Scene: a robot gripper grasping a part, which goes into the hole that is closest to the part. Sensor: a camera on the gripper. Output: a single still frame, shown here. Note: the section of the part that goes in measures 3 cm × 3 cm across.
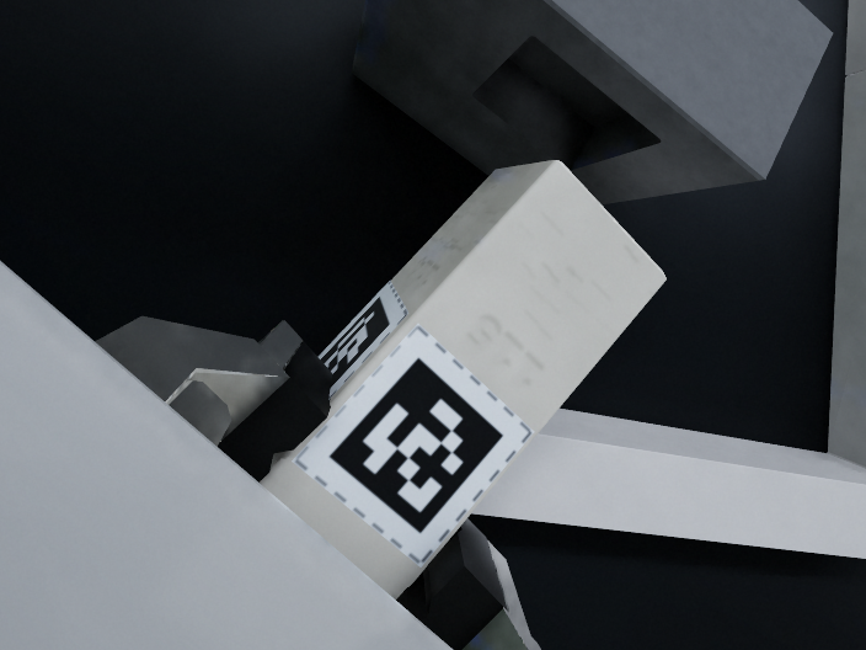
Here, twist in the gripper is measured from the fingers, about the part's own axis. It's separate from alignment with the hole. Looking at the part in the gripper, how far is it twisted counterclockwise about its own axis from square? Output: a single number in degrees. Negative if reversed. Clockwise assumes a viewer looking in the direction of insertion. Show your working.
Across its leading end, its midline runs from [522, 162] to [618, 264]
Square in the fingers, that would run from [520, 163] to [620, 264]
So it's rolled about 3° clockwise
So: -3
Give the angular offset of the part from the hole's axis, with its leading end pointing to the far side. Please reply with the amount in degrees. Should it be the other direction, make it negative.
-4
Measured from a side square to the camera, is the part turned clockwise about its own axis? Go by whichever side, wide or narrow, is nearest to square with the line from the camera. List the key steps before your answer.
Across its leading end, its midline runs from [522, 162] to [618, 264]
Square to the camera, that would run from [514, 169] to [633, 264]
So it's rolled about 24° clockwise
So: Yes
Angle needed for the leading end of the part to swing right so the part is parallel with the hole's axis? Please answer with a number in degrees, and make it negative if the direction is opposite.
-11
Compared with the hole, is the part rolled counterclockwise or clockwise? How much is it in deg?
Clockwise, 2°
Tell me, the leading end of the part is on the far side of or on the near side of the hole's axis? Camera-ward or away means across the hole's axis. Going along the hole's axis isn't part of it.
Far side
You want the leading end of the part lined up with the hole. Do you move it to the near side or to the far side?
Near side
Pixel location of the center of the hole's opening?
[553, 115]
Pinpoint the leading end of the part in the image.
[571, 214]
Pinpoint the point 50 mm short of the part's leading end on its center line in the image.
[402, 403]
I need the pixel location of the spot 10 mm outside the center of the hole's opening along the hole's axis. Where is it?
[530, 151]
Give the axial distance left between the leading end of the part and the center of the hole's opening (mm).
16.5 mm
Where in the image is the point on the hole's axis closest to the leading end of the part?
[515, 176]
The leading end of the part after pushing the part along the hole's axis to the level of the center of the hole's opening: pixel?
[607, 151]
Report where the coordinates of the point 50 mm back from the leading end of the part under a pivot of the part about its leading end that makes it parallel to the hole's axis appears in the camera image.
[440, 442]
